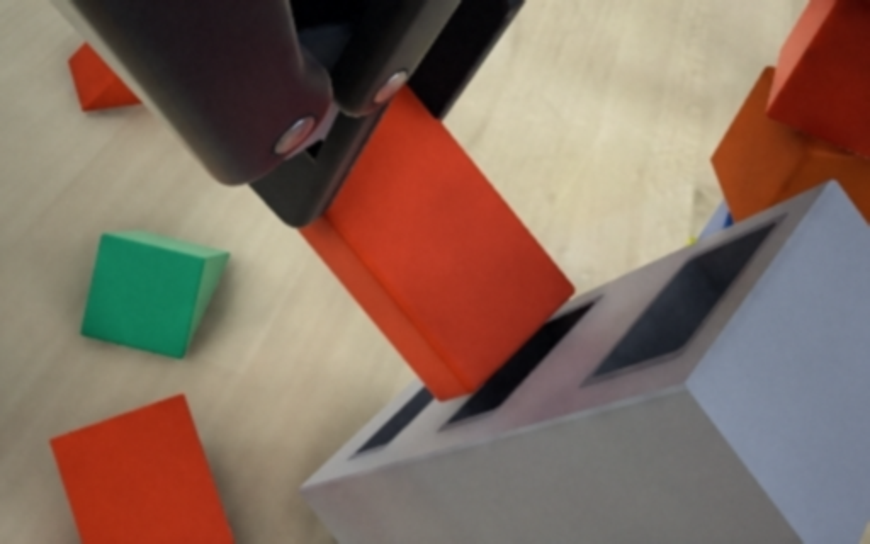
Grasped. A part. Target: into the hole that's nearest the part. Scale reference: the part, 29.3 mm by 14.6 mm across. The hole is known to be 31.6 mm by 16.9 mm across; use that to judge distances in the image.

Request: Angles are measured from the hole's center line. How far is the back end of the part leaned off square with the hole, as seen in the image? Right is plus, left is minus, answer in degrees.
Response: -1.7°
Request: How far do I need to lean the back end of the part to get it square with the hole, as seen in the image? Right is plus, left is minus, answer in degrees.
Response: 1.7°
